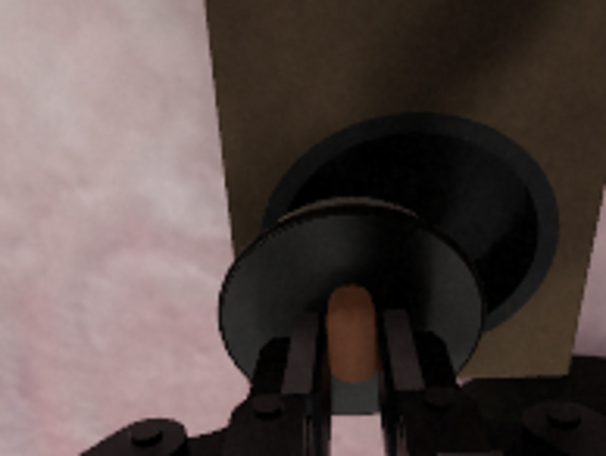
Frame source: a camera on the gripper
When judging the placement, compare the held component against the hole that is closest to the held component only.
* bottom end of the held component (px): (350, 284)
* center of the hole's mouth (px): (409, 245)
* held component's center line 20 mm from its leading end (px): (352, 342)
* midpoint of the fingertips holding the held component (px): (353, 368)
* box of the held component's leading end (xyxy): [246, 195, 454, 361]
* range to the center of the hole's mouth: 18.0 cm
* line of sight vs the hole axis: 37°
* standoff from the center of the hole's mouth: 3.5 mm
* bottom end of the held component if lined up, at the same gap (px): (411, 254)
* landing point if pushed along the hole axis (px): (349, 274)
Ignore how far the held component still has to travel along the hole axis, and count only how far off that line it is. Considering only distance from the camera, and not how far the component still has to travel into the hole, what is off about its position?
It is too far from the camera
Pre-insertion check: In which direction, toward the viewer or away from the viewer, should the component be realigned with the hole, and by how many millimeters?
Toward the viewer, 6.7 mm
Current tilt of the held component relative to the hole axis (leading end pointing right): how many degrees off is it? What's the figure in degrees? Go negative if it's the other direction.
0
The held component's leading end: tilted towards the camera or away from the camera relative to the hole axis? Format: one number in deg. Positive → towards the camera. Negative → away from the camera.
-2
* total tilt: 2°
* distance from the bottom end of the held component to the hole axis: 16.3 mm
